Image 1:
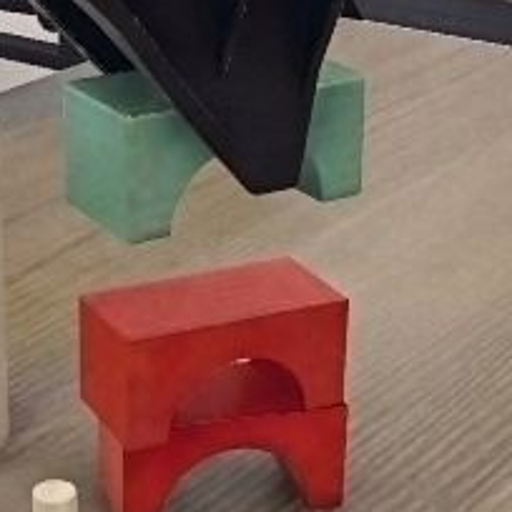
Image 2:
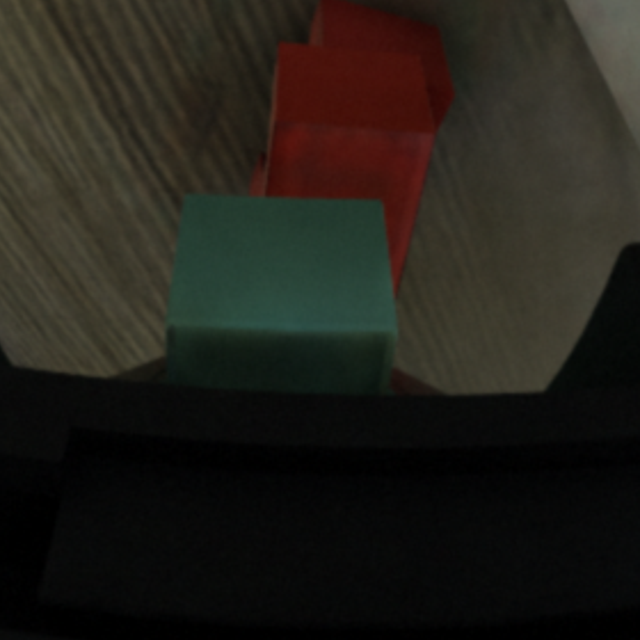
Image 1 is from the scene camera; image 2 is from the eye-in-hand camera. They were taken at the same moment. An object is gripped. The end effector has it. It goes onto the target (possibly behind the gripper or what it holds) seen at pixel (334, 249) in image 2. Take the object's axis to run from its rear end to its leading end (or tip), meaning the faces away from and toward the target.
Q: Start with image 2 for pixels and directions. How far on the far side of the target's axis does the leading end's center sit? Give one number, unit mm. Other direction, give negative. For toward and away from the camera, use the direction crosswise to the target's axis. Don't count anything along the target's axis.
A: -8.2
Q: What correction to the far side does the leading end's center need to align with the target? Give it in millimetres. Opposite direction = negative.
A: 8.2
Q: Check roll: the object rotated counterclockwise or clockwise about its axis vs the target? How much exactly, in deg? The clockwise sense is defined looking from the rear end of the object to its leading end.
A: 4° counterclockwise
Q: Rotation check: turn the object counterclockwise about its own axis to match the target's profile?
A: No
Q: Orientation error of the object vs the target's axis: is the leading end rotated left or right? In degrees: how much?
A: 1° left
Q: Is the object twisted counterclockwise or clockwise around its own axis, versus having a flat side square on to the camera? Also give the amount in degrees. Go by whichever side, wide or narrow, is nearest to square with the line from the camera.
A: 1° clockwise
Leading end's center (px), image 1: [214, 199]
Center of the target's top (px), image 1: [214, 295]
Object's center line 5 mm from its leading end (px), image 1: [214, 178]
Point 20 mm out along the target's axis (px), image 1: [217, 218]
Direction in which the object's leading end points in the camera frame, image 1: [0.01, 0.90, 0.43]
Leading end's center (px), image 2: [276, 331]
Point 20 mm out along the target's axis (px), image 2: [336, 321]
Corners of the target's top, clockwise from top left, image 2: [273, 120], [438, 133], [384, 352], [244, 342]
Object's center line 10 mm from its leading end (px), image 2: [276, 375]
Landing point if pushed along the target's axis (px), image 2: [280, 218]
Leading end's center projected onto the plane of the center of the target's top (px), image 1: [211, 318]
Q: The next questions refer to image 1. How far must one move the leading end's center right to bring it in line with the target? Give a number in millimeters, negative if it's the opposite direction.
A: 0.8
